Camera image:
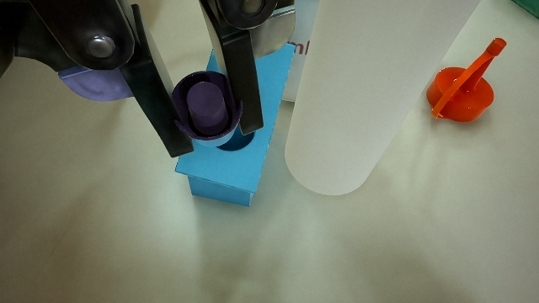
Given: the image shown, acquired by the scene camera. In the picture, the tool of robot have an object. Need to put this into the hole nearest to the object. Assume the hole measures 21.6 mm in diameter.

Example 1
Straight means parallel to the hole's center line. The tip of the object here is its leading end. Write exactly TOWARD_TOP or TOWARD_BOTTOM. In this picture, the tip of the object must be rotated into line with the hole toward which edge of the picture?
TOWARD_TOP

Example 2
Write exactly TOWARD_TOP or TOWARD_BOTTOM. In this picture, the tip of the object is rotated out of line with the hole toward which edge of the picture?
TOWARD_BOTTOM

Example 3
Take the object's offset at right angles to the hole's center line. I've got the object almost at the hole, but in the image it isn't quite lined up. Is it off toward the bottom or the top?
bottom

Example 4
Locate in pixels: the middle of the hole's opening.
(230,125)

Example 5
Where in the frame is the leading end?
(212,123)

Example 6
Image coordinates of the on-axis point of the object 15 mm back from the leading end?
(208,112)

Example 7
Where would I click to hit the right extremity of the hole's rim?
(256,125)

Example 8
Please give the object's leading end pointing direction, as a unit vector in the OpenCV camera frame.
[-0.10, 0.14, 0.98]

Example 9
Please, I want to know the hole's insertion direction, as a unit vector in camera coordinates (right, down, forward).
[-0.11, 0.11, 0.99]

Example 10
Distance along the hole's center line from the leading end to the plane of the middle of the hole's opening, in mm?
Can't tell exactly when looking along the axis: roughly 19 to 34 mm. A look from the side would settle it.

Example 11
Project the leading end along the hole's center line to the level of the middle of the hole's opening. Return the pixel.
(216,136)
